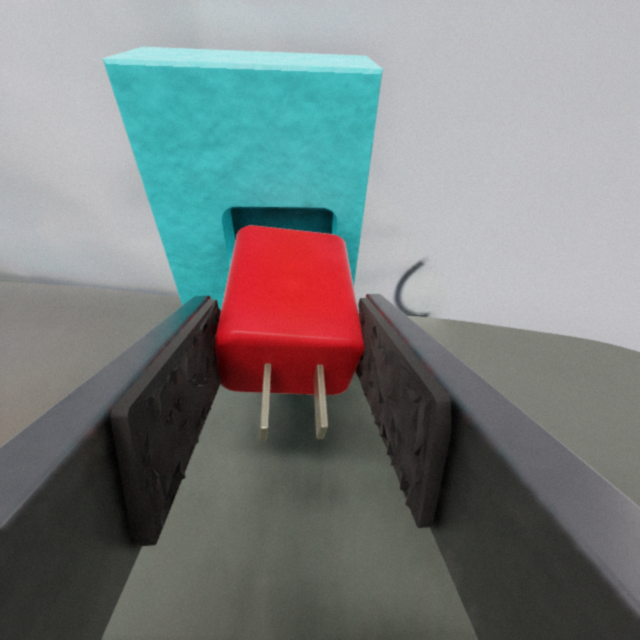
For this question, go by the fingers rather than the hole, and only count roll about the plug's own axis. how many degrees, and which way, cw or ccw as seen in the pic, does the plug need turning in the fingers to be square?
7° ccw

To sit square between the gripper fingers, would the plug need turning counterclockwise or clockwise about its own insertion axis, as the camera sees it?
Counterclockwise

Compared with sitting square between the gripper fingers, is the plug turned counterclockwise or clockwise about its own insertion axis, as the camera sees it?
Clockwise

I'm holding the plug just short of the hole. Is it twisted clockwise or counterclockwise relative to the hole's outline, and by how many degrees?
Clockwise, 7 degrees.

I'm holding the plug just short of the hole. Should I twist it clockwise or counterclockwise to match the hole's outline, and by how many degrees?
Counterclockwise, 7 degrees.

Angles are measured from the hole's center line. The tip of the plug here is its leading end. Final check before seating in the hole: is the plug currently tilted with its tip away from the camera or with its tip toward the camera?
It is tilted with its tip 4° toward the camera.

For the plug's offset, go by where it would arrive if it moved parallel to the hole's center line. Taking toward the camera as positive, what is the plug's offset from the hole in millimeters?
-2.9 mm

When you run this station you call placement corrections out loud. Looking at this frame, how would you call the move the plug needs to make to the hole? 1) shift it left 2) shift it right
1

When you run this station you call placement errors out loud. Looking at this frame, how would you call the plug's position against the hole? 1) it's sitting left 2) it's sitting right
2

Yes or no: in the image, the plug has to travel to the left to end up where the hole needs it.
Yes
